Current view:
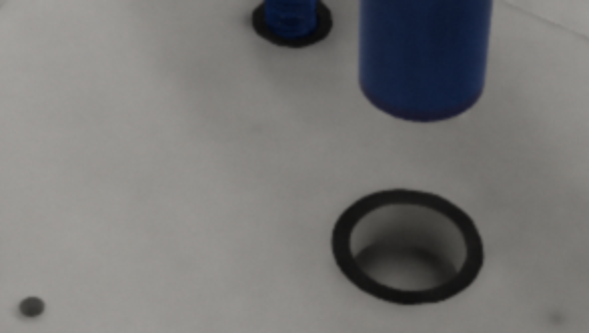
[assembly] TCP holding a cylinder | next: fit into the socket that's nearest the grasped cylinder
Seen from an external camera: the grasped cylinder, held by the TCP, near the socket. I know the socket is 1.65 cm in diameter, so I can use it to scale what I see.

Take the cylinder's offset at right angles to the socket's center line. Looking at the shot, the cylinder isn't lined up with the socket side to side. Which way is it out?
Left
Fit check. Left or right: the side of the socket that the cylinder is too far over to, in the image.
Left
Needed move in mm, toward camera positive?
-0.8 mm
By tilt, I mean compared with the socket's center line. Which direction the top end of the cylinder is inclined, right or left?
It is inclined to the left.
